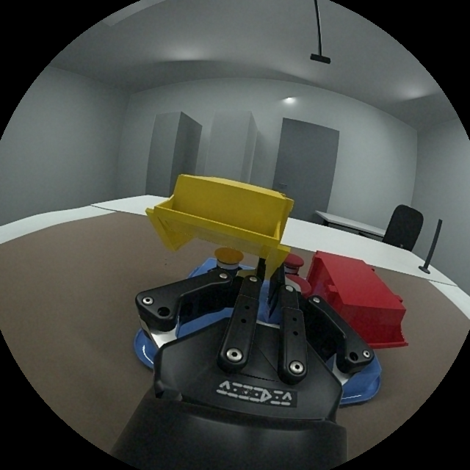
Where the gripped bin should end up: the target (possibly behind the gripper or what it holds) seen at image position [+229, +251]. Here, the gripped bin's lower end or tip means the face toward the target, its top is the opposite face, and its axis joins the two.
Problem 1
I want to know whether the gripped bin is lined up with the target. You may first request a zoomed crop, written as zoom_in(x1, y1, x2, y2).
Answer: zoom_in(130, 140, 300, 310)
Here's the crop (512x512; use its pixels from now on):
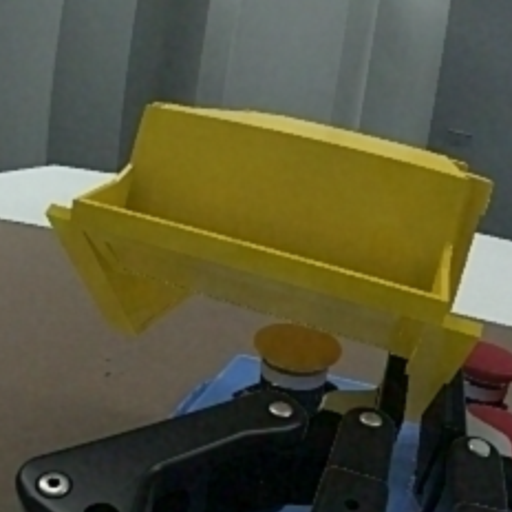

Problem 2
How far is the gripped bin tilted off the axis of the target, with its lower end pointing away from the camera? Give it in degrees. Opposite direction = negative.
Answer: 1.0

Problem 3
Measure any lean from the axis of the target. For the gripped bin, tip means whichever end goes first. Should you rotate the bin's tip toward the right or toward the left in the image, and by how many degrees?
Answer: Toward the right, 4.0°

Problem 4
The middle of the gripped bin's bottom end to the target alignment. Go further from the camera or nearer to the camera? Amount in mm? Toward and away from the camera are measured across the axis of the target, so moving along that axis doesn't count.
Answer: Can't tell exactly from this view: probably between 10.0 mm nearer and 0.0 mm. A closer look or another angle would help.

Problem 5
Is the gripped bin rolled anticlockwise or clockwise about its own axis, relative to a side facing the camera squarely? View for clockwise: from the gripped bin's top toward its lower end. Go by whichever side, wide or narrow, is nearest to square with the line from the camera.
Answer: Clockwise

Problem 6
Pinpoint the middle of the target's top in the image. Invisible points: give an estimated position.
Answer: (298, 337)

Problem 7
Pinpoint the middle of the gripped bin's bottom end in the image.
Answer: (303, 306)

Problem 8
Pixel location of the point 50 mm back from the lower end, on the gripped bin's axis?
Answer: (328, 196)

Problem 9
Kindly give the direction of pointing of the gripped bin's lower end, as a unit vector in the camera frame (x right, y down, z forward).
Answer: [-0.22, 0.92, 0.32]

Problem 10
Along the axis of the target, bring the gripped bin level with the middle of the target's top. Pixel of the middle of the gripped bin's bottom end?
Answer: (299, 331)

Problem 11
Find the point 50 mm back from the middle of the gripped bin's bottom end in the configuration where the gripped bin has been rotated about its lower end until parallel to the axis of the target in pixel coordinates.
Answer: (320, 195)

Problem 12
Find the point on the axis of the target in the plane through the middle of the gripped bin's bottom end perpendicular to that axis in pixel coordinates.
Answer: (302, 311)
